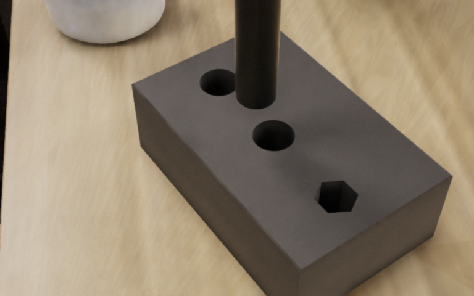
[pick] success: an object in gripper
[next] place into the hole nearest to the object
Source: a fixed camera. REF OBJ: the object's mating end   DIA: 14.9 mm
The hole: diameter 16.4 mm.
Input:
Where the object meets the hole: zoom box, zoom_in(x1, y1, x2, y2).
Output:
zoom_in(150, 0, 380, 230)
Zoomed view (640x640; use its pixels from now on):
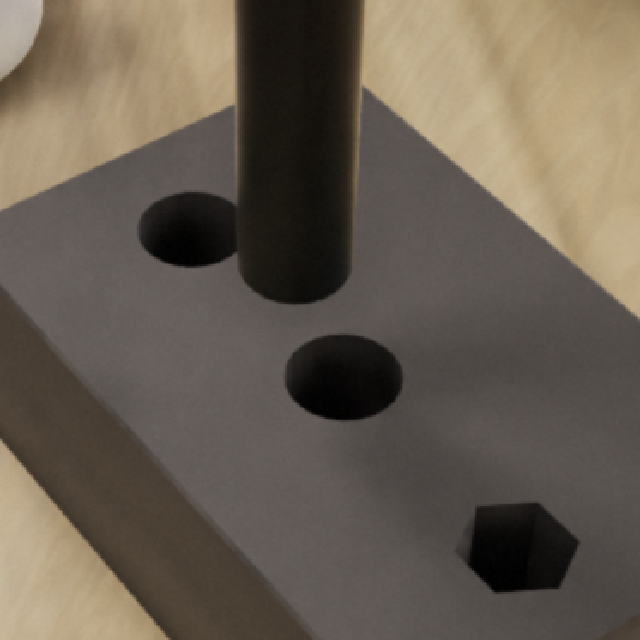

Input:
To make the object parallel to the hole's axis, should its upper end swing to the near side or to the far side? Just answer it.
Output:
far side

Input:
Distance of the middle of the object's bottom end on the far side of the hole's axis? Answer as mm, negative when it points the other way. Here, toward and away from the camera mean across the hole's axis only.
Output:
-2.0

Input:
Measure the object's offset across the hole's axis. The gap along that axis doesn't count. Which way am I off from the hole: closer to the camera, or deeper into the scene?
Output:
Closer to the camera.

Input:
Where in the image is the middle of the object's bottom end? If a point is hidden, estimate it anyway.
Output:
(294, 264)

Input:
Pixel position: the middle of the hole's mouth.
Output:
(343, 376)

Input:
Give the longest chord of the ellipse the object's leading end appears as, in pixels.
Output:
116 px

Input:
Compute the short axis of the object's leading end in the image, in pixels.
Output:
84 px

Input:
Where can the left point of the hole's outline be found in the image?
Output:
(283, 374)

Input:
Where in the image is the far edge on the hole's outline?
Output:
(344, 334)

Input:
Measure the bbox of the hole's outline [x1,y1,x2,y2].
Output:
[283, 333, 403, 420]

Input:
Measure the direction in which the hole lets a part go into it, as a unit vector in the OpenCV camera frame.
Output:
[0.00, 0.67, 0.74]

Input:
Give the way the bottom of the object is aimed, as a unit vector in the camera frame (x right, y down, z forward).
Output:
[0.01, 0.64, 0.77]

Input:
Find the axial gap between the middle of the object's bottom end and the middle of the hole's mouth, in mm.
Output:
22.9 mm

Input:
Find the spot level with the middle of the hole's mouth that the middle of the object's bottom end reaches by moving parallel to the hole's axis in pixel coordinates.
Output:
(292, 385)

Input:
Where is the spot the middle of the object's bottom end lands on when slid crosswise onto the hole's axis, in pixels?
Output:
(349, 256)

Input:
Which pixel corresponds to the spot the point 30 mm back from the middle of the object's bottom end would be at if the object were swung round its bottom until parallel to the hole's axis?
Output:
(298, 81)
